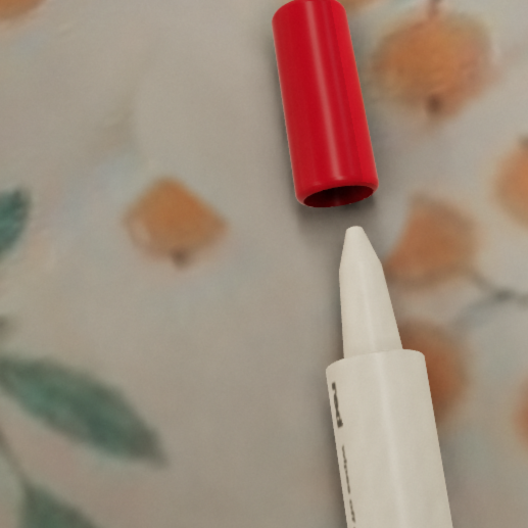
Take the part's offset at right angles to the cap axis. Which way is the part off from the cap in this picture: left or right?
right
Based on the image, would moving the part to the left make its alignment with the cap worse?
No
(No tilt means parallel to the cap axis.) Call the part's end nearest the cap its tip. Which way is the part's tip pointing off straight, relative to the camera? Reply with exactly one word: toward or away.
away
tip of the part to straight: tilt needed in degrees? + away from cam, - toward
-8°
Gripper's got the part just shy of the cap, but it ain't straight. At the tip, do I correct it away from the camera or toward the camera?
Toward
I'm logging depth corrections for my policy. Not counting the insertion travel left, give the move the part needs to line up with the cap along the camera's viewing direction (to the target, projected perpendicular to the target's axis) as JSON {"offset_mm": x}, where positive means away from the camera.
{"offset_mm": 4.2}
